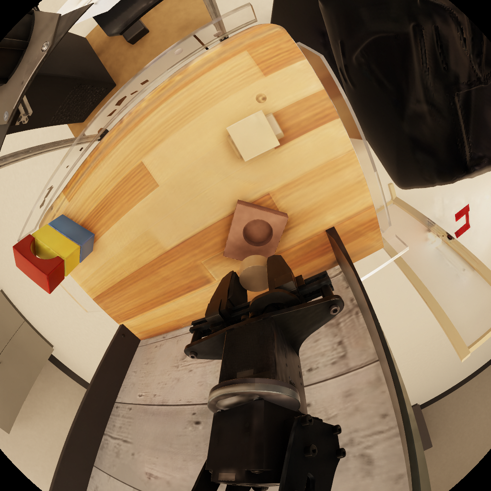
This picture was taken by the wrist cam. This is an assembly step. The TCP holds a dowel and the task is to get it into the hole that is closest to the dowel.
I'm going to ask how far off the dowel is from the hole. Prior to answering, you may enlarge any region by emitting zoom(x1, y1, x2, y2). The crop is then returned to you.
zoom(200, 190, 300, 290)
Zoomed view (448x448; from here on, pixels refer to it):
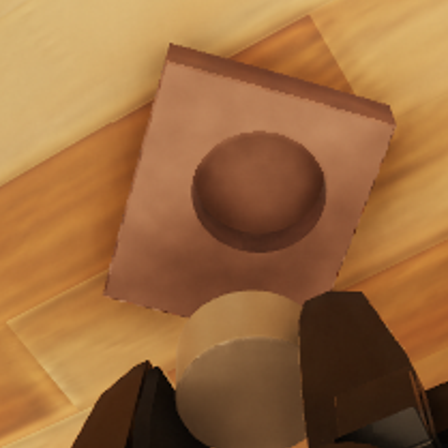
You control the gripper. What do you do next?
Swing the dowel's back end 3° left, pivoting on its leading end. Shift the dowel 1.6 mm right and 16.0 mm towards the camera. Then push it straight in.
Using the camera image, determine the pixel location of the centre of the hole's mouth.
(259, 194)
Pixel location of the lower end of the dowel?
(250, 350)
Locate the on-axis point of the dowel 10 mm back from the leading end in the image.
(252, 384)
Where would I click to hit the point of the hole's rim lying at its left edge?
(191, 194)
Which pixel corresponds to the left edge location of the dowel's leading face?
(176, 352)
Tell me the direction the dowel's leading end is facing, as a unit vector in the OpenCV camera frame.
[-0.01, -0.51, 0.86]
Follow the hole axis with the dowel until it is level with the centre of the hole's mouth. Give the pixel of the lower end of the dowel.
(251, 262)
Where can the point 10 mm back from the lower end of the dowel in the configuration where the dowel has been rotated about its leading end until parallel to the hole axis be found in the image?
(249, 383)
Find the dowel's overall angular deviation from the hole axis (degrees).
3
